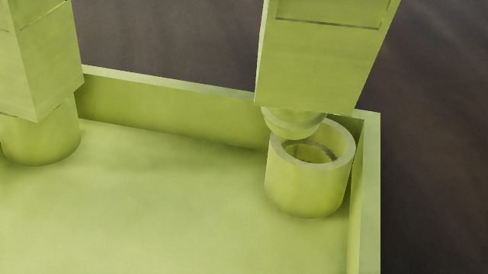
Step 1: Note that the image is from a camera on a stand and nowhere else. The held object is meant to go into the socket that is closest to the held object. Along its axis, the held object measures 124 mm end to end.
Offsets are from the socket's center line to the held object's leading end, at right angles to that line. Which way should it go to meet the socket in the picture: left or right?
Right
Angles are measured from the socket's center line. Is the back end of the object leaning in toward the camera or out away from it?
toward
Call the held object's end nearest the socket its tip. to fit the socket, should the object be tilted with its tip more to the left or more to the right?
right
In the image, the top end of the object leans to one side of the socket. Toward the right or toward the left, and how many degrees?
Toward the right, 4°
